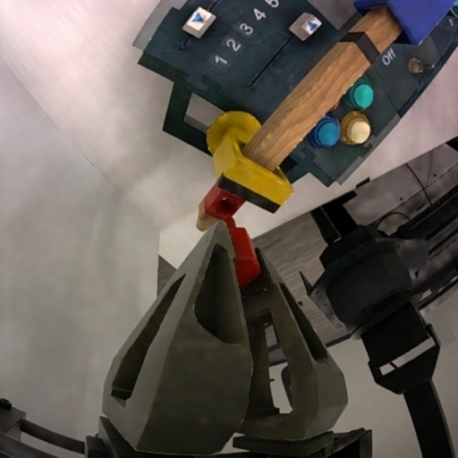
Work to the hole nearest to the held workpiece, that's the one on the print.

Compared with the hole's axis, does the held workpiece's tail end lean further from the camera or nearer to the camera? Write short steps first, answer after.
If it were straight, the held workpiece would be seen about 40° from end-on
It's seen about 31° from end-on
Its tail end leans 40 - 31 = 9° nearer to the camera, so its leading end points further from the camera
So: Nearer

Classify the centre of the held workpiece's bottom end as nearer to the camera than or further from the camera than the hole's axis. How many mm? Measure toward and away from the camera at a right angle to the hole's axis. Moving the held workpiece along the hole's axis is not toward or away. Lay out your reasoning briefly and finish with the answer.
Leading end at (227, 217), hole at (226, 206)
Gap along the axis ≈ 6.3 mm
Pushed straight in, it lands at (226, 210)
Its miss has a component of 3.9 px further from the camera
Scale that way ≈ 1.39 px/mm
Offset = 3.9 / 1.39 = 2.8 mm
So: 2.8 mm further
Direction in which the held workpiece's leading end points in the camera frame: [-0.10, -0.55, 0.83]
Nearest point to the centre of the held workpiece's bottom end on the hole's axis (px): (227, 213)
